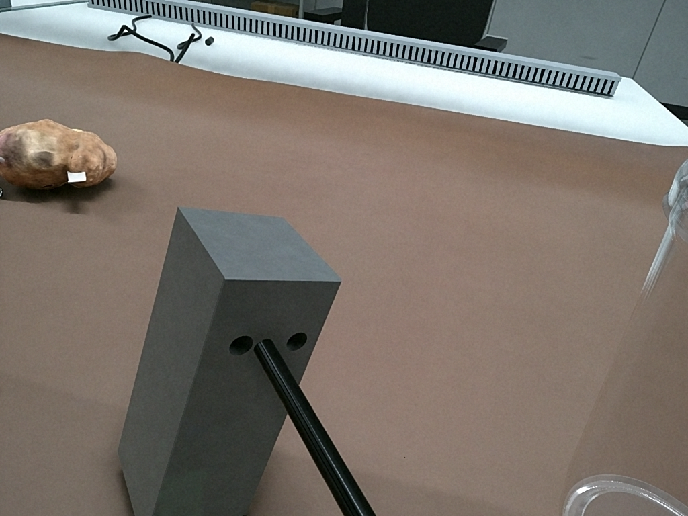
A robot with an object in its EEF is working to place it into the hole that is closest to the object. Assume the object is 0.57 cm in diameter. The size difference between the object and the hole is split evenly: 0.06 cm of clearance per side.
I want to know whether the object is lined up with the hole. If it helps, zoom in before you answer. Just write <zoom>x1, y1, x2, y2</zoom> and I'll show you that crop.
<zoom>200, 290, 350, 440</zoom>
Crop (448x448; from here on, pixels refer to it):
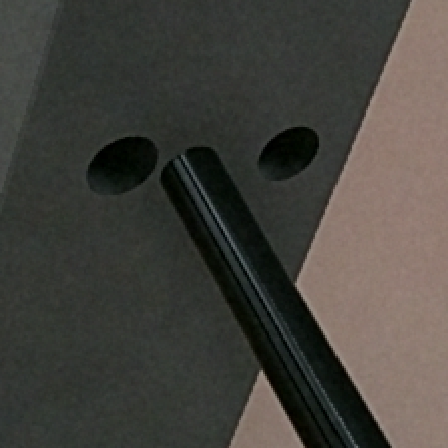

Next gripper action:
Tilt the object's tail end 2.3° right and 3.8° towards the camera, pivoting on its leading end. Move the object 4.9 mm left and 1.4 mm away from the camera. Then slide it straight in.

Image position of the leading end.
[189, 169]

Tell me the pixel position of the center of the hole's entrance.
[122, 165]

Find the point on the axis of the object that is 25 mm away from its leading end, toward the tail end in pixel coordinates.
[312, 384]

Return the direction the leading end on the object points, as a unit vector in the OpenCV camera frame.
[-0.50, -0.58, 0.65]

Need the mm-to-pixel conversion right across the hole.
11.1

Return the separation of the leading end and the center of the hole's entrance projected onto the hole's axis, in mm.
6.0 mm

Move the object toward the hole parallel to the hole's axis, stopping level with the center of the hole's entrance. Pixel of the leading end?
[163, 128]
